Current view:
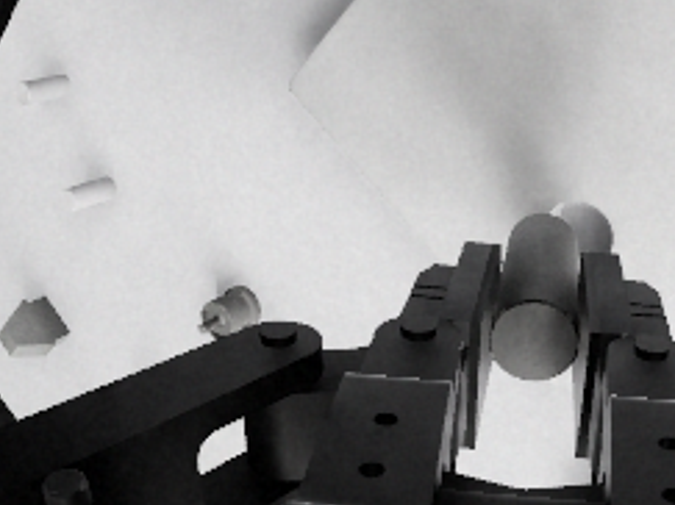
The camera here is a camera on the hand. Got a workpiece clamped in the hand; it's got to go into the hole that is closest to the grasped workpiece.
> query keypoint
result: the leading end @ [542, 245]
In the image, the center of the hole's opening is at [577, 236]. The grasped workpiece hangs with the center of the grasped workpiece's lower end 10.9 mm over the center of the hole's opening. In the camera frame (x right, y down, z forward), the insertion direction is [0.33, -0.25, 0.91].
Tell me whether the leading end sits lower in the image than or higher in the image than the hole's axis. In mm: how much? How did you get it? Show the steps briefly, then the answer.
Leading end at [542, 245], hole at [577, 236]
Gap along the axis ≈ 10.9 mm
Pushed straight in, it lands at [557, 232]
Its miss has a component of 2.0 px up in the image
Scale that way ≈ 4.09 px/mm
Offset = 2.0 / 4.09 = 0.5 mm
Answer: 0.5 mm higher

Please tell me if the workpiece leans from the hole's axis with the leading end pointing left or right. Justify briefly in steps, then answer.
Leading end at [542, 245]
30 mm back along its center line: [537, 298]
If it were straight, that would be at [493, 291]
The difference has a component of 42.3 px right
At about 4.99 px/mm, that's 42.3 / 4.99 = 8.5 mm
Its rear end leans asin(8.5 / 30) = 16° that way, so its leading end points left
Answer: Left
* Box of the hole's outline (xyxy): [543, 201, 612, 270]
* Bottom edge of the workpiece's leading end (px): [542, 278]
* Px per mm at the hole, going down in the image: 4.1
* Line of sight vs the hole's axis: 23°
